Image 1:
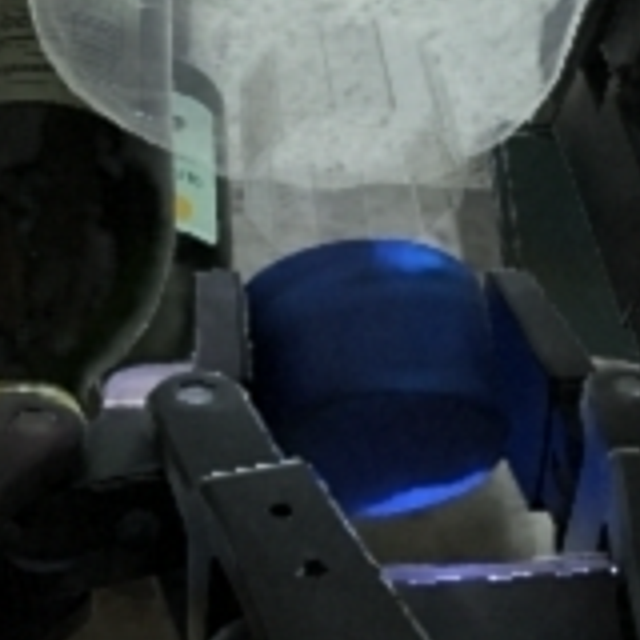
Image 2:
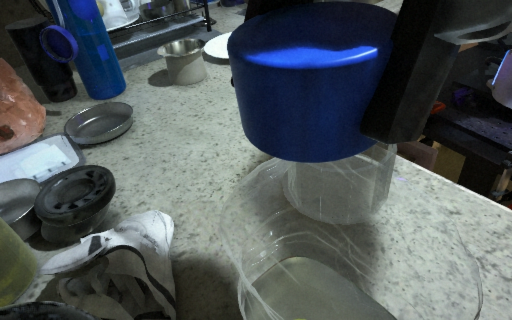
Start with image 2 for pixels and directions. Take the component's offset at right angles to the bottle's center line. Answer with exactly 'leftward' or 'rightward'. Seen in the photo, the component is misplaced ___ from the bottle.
leftward

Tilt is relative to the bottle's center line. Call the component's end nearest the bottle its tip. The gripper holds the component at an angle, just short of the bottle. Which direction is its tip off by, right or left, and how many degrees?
Right, 2 degrees

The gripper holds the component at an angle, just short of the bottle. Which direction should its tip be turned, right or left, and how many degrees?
Left, 2 degrees

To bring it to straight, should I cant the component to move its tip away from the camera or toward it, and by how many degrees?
Tip toward the camera, 2°

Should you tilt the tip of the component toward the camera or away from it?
toward

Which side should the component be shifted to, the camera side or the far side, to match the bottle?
The far side, 11.0 mm.
